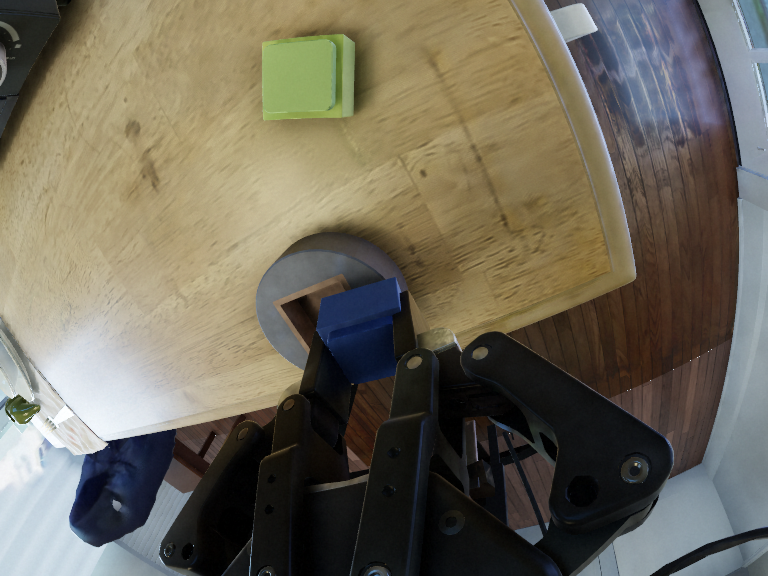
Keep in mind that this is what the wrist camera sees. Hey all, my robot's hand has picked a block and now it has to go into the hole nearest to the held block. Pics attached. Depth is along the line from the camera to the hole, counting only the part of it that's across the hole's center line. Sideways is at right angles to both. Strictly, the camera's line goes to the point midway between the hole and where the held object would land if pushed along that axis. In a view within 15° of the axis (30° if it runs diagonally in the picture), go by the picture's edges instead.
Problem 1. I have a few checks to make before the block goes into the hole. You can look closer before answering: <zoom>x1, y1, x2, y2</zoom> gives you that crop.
<zoom>220, 170, 520, 470</zoom>
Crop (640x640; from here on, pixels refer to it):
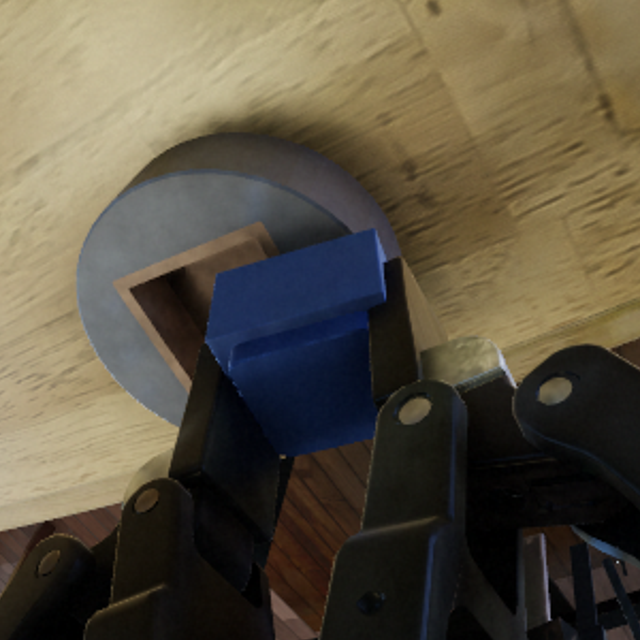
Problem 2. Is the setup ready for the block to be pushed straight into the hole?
Not yet. Tilt the block's back end 12° left, pivoting on its leading end. Twist it 9° counterclockwise, as seen from its back end. Move the block 17 mm left and 16 mm away from the camera. Then guide it straight in.
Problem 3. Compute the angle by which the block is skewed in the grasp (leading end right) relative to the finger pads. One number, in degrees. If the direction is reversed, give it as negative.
0
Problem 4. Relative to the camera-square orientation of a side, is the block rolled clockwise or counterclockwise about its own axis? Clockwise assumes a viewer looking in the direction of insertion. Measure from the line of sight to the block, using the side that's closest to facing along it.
counterclockwise
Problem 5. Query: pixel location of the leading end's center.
(320, 312)
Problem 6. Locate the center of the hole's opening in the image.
(228, 326)
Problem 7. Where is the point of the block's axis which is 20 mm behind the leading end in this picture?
(322, 384)
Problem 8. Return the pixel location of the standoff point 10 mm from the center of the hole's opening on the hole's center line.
(215, 354)
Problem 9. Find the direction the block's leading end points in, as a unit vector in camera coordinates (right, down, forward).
[-0.04, -0.57, 0.82]
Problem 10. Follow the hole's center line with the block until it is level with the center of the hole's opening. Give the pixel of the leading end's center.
(324, 299)
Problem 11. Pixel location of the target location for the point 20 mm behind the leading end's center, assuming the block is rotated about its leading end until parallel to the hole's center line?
(302, 375)
